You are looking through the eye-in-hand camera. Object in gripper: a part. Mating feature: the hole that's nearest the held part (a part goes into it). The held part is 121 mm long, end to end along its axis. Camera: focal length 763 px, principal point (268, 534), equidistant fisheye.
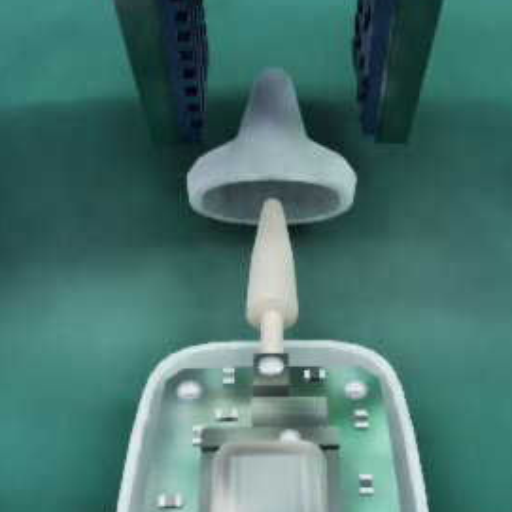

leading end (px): (272, 205)
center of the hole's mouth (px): (270, 200)
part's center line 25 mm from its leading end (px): (271, 318)
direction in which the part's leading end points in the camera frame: [0.01, -0.88, 0.48]
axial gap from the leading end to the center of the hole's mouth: 3.5 mm
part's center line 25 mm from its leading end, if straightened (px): (270, 335)
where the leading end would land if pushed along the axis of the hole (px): (272, 190)
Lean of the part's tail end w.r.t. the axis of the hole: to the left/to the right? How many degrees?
0°
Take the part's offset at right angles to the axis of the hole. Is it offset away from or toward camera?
Toward
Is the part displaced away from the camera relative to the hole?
No
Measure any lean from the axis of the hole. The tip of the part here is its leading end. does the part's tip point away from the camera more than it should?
yes
